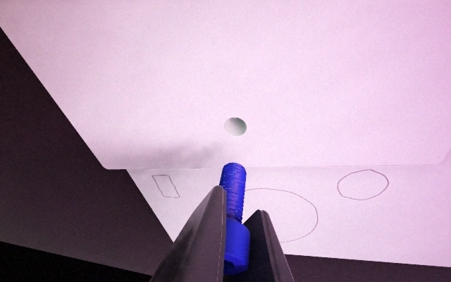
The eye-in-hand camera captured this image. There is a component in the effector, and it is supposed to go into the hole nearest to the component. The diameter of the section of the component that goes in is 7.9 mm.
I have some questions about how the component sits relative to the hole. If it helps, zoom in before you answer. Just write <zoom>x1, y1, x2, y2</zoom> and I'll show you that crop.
<zoom>160, 110, 300, 250</zoom>
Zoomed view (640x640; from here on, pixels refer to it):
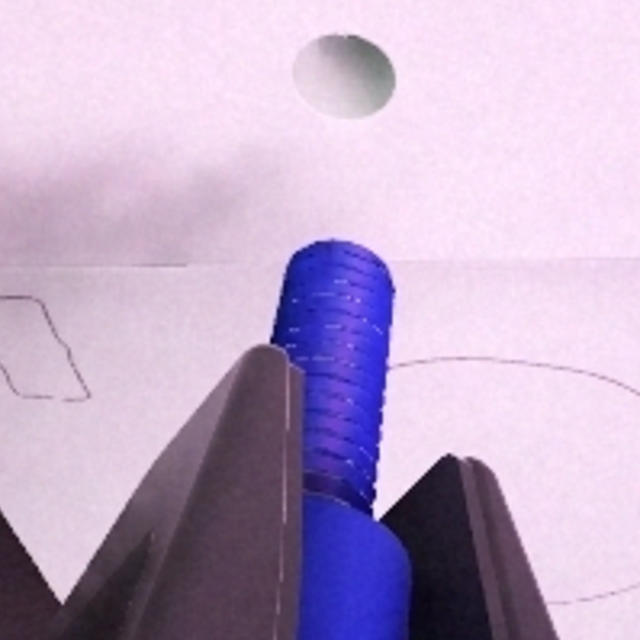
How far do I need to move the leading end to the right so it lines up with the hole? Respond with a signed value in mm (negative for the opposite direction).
-2.6
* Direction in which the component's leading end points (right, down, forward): [0.15, -0.63, 0.77]
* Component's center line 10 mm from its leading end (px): [321, 397]
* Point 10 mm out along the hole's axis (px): [328, 150]
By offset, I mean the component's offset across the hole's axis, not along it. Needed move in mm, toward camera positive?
2.8 mm
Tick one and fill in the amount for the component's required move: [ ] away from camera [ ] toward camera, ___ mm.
Toward camera, 2.8 mm
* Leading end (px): [340, 279]
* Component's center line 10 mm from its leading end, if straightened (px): [320, 395]
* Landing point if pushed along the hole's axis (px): [368, 110]
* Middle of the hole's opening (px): [343, 79]
